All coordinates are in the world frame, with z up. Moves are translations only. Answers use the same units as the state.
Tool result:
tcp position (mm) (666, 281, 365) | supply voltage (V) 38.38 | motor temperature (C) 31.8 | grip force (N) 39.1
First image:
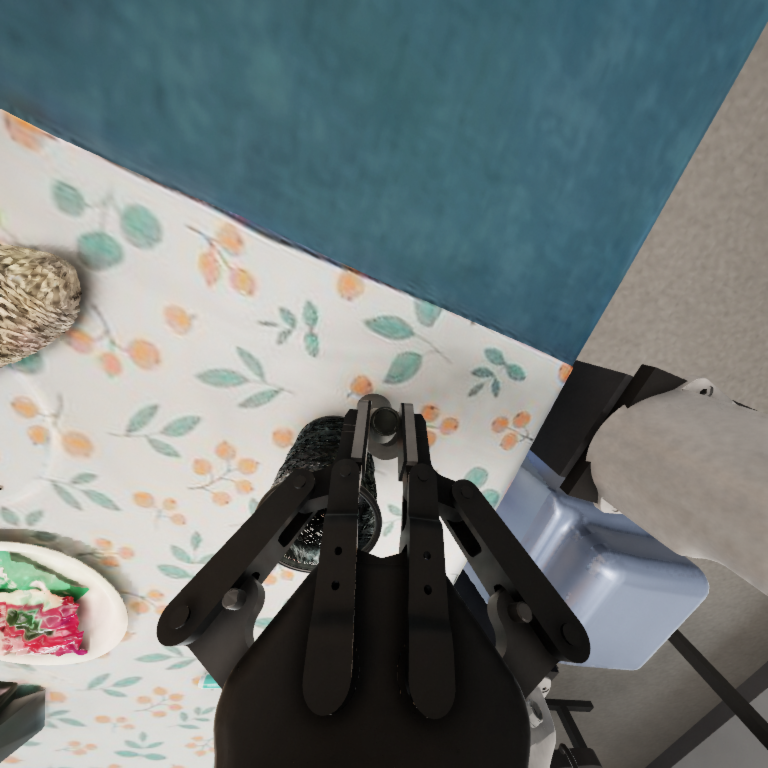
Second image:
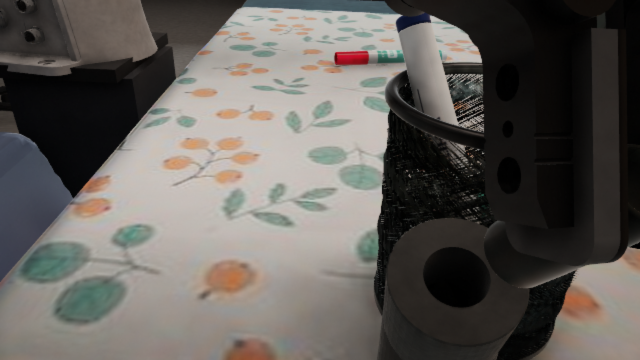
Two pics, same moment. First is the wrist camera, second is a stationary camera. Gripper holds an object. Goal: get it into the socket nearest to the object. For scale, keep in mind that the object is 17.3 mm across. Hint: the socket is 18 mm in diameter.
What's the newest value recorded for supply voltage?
38.38 V

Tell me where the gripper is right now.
(666, 281, 365)

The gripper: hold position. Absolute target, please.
(666, 281, 365)
